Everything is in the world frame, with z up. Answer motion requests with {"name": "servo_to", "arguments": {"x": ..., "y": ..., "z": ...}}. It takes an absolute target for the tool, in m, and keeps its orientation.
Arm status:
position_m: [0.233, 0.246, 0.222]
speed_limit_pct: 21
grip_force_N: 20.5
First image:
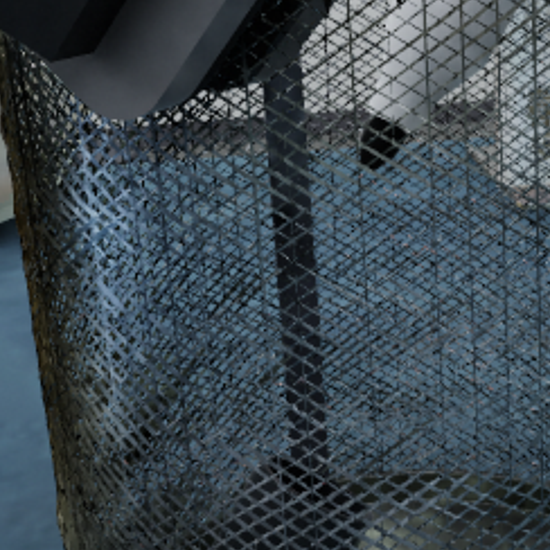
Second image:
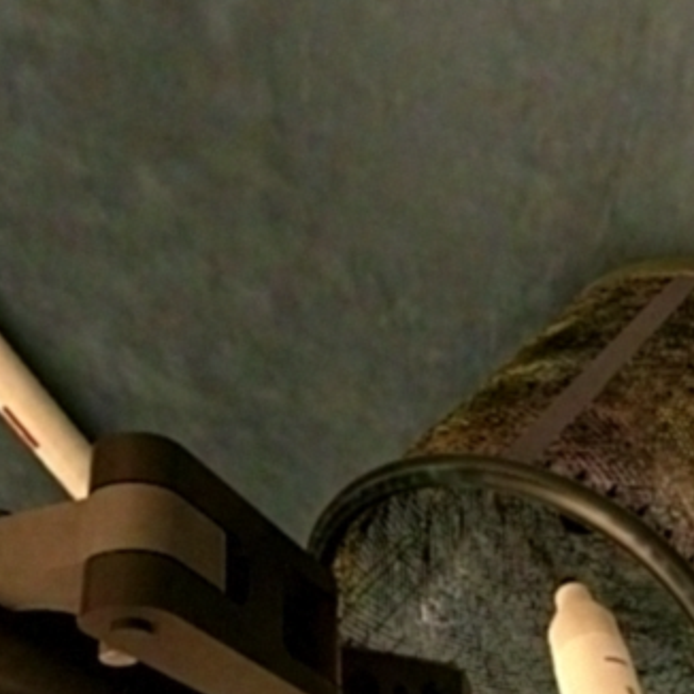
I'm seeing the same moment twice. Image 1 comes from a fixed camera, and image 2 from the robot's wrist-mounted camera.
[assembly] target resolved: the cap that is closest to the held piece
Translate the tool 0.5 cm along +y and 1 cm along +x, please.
{"name": "servo_to", "arguments": {"x": 0.243, "y": 0.251, "z": 0.222}}
